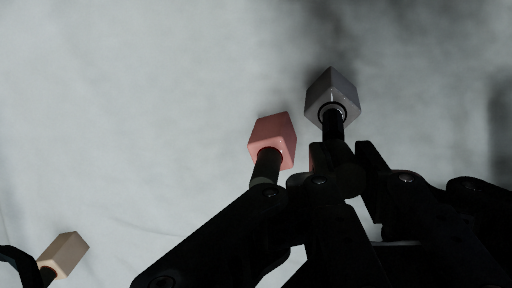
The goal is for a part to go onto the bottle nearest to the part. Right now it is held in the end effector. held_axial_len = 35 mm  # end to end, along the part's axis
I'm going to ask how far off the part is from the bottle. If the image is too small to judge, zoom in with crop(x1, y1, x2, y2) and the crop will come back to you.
crop(260, 120, 400, 260)
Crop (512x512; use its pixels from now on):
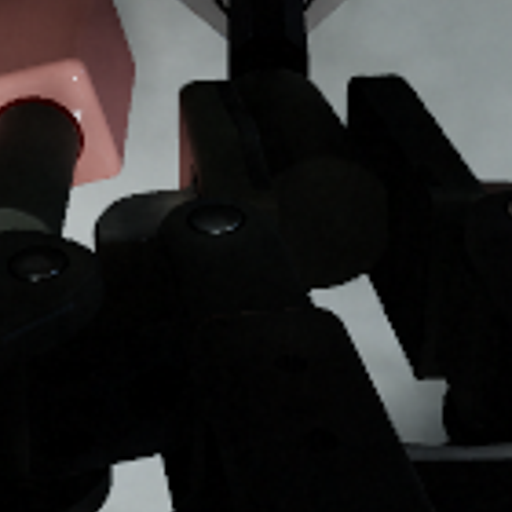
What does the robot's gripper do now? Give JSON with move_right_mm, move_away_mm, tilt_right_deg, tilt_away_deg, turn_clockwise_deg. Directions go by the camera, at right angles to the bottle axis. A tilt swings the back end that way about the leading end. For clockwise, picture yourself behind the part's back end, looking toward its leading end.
{"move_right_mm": 0.2, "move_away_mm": 0.1, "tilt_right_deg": -9, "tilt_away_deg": 11, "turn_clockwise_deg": 0}
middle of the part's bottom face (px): (269, 124)
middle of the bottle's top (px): (268, 71)
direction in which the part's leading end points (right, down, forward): [0.04, -0.30, 0.95]
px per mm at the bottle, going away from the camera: 5.8
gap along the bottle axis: 15.6 mm
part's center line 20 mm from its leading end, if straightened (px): (273, 206)
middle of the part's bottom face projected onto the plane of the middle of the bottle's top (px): (267, 71)
